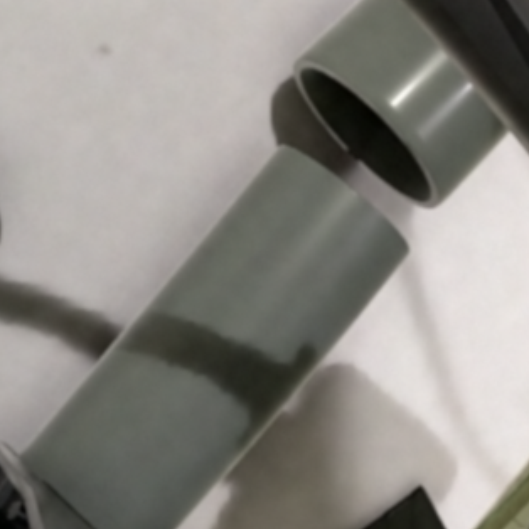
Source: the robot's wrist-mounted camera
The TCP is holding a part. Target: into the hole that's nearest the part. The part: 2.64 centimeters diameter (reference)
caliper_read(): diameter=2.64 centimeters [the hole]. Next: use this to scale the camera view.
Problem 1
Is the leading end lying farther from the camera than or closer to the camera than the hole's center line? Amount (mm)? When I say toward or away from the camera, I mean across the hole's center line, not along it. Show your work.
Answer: Leading end at (344, 199), hole at (365, 135)
Gap along the axis ≈ 9.1 mm
Pushed straight in, it lands at (384, 159)
Its miss has a component of 2.7 px farther from the camera
Scale that way ≈ 1.58 px/mm
Offset = 2.7 / 1.58 = 1.7 mm
Answer: 1.7 mm farther
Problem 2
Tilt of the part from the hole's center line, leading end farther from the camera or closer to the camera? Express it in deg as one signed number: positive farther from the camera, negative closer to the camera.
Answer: -2
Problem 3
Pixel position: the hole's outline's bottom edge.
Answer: (427, 199)
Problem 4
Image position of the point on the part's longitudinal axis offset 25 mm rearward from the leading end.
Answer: (241, 324)
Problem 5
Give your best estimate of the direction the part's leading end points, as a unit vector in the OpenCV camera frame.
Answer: [0.64, -0.76, 0.10]
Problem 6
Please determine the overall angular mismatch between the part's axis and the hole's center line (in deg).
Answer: 7
